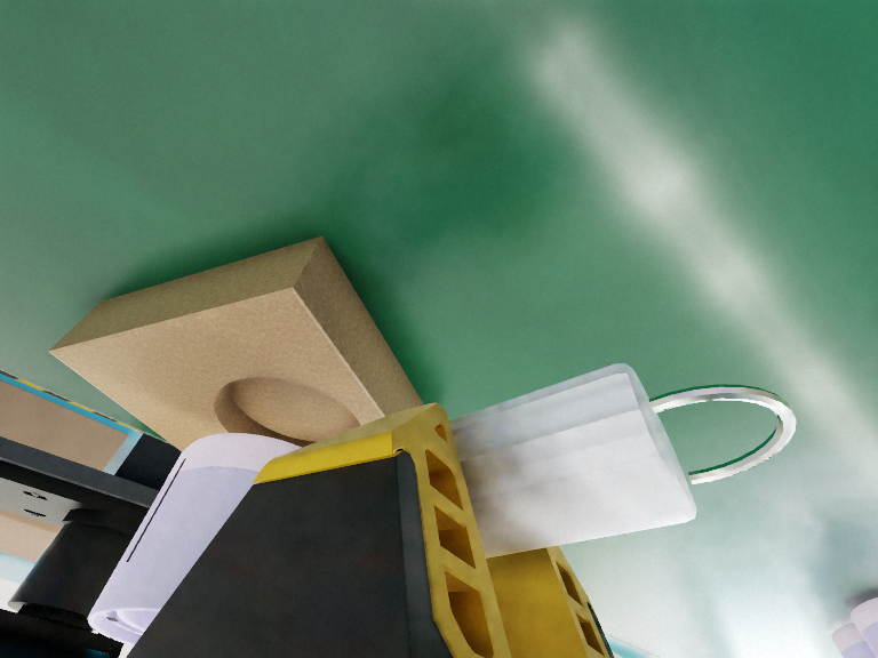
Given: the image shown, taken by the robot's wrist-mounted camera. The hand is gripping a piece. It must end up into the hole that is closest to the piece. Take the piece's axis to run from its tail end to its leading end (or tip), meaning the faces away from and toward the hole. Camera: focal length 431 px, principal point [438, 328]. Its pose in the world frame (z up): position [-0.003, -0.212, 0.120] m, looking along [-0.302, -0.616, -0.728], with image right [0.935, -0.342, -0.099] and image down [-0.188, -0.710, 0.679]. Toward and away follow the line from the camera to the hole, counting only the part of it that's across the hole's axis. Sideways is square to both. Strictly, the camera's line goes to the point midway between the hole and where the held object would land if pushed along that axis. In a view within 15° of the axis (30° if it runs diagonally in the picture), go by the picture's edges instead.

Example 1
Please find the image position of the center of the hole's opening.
[290, 426]
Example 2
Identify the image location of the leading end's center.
[267, 477]
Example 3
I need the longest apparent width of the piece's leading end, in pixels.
166 px
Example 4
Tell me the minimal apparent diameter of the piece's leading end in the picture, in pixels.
76 px
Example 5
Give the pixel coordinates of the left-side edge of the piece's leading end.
[183, 454]
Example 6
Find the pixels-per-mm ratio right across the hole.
2.2
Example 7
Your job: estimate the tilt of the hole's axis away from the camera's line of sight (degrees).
60°
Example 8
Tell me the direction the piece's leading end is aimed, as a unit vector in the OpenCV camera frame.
[0.06, -0.67, 0.74]
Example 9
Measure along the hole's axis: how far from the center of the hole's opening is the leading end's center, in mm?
30.8 mm
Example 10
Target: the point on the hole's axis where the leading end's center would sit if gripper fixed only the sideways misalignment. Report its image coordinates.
[263, 489]
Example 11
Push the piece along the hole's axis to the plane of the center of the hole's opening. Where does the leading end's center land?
[293, 413]
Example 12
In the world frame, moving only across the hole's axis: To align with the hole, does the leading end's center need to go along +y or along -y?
-y
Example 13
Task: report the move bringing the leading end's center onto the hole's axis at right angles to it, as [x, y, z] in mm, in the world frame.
[-7.5, -8.3, 0.0]
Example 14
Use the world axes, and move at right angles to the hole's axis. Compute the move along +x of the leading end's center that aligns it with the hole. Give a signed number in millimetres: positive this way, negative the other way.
-7.5
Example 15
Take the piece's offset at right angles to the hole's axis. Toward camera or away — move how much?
11.2 mm away from the camera.
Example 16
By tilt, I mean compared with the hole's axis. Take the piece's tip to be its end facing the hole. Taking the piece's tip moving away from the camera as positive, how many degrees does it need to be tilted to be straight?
-2°
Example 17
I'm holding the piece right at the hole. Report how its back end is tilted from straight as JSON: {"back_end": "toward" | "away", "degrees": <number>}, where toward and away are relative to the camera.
{"back_end": "toward", "degrees": 2}
